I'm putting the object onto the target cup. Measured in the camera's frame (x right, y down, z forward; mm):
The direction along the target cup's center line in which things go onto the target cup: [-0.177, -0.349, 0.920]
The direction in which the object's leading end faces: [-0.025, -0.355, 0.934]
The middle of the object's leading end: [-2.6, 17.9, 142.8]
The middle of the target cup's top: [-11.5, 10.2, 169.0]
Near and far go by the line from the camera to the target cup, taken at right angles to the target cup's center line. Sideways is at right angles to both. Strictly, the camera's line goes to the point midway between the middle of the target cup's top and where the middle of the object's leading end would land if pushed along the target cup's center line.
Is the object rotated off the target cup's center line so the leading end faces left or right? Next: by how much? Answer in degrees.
Right, 9 degrees
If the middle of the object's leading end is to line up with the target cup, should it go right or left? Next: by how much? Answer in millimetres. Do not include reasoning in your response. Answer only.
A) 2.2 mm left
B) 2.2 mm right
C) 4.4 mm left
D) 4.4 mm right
C
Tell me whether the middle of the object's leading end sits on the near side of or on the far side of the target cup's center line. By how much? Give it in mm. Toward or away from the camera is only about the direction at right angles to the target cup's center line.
Near side, 1.0 mm
